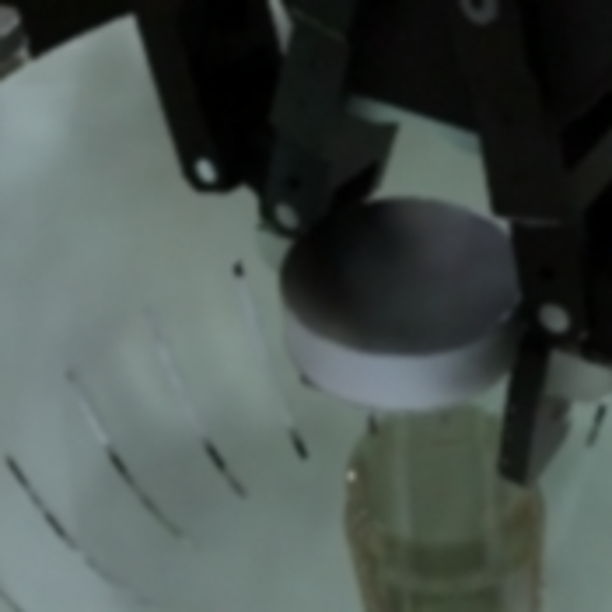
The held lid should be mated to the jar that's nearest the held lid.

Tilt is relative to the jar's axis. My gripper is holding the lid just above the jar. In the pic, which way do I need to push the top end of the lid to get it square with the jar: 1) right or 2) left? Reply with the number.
2
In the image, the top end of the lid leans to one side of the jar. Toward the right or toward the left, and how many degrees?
Toward the right, 4°
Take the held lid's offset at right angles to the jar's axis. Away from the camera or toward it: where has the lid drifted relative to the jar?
Away from it
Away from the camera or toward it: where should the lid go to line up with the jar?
Toward it
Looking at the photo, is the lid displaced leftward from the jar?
Yes
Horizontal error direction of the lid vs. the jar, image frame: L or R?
L
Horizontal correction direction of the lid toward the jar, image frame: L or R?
R
